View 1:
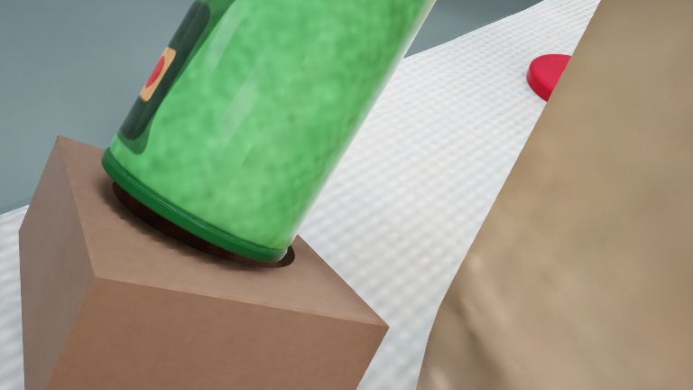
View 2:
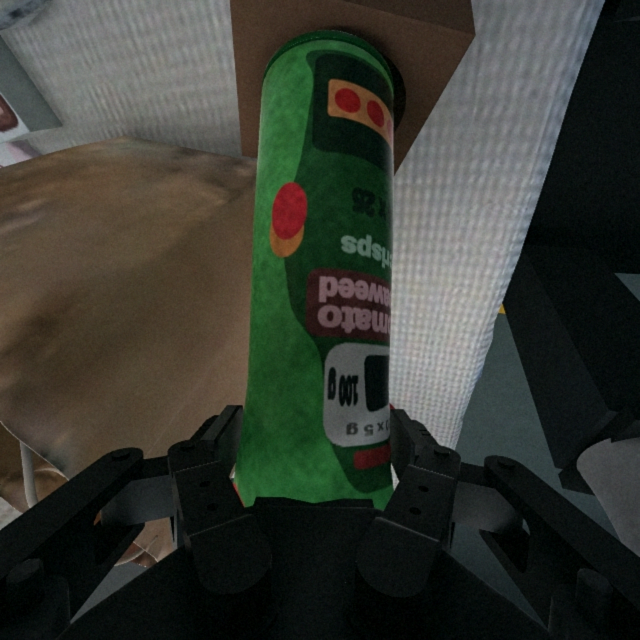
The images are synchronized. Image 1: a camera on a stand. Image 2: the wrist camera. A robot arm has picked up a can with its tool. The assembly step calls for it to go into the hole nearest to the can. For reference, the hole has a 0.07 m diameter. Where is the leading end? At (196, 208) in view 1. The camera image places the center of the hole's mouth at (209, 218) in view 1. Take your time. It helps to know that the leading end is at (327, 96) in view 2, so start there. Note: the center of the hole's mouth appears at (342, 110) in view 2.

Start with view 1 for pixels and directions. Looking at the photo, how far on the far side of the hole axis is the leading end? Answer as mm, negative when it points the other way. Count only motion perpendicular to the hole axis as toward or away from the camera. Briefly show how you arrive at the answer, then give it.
View 1: leading end at (196, 208), hole at (209, 218)
View 2: leading end at (327, 96), hole at (342, 110)
Let g be the gap along the axis, d the offset away from view 1's camera, and s the offset to the right in view 1
s ≈ -5.3 mm
In view 1 it looks 1.3 mm out along the axis: 0.96 g + 0.29 d = 1.3
In view 2 it looks -7.9 mm across the axis (right is positive): 0.79 d - 0.61 s = -7.9
Solving: g = 5.6 mm, d = -14.1 mm
=> -14.1
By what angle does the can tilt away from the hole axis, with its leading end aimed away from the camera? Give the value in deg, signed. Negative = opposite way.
-5
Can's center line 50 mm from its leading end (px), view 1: (274, 80)
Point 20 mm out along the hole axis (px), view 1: (231, 169)
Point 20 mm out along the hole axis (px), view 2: (341, 138)
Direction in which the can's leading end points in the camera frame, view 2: [0.04, -0.99, 0.14]
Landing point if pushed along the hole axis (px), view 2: (328, 88)
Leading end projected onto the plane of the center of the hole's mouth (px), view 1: (189, 223)
